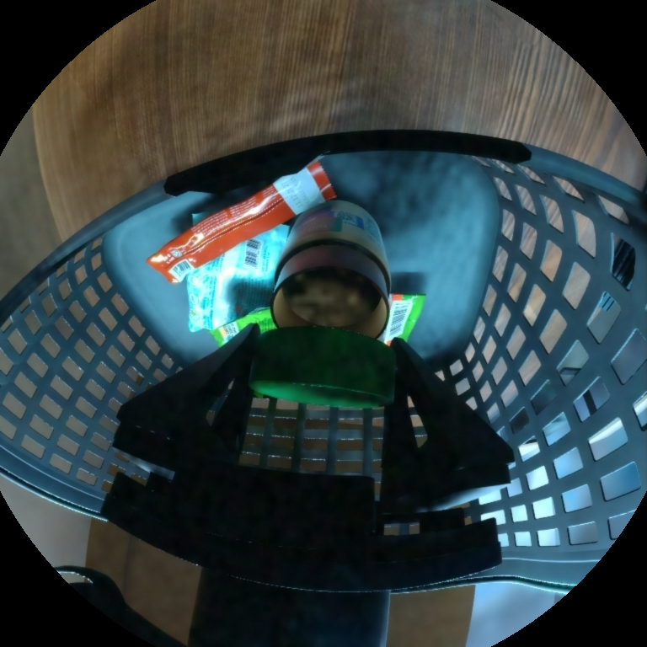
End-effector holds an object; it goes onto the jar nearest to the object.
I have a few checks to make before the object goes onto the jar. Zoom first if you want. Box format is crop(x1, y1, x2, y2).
crop(230, 210, 440, 420)
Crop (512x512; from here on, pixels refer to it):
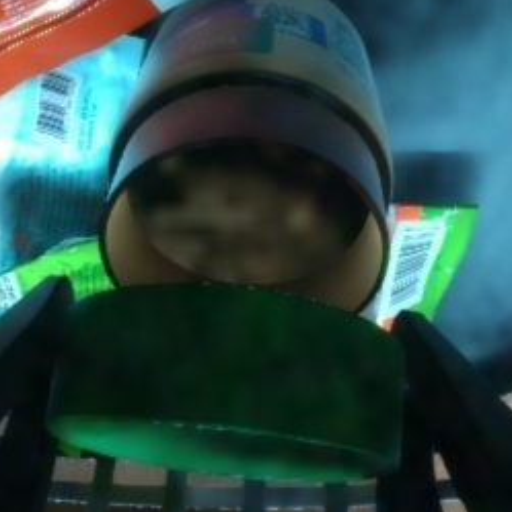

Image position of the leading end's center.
(233, 352)

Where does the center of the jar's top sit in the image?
(242, 261)

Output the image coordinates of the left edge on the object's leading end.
(68, 331)

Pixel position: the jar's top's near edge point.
(254, 136)

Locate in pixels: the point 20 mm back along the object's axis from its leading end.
(220, 454)

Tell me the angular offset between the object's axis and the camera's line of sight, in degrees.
73°

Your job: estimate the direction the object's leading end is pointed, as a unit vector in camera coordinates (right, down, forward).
[0.12, -0.90, 0.41]

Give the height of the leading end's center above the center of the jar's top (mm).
16.1 mm

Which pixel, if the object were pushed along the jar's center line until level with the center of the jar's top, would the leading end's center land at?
(239, 292)

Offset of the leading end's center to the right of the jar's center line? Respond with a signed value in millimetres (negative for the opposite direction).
-0.1

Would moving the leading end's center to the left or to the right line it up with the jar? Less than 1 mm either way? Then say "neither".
neither

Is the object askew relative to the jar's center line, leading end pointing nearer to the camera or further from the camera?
Nearer

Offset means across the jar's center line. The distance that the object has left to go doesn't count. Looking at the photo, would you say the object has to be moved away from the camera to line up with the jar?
No

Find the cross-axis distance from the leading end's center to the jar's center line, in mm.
9.0 mm
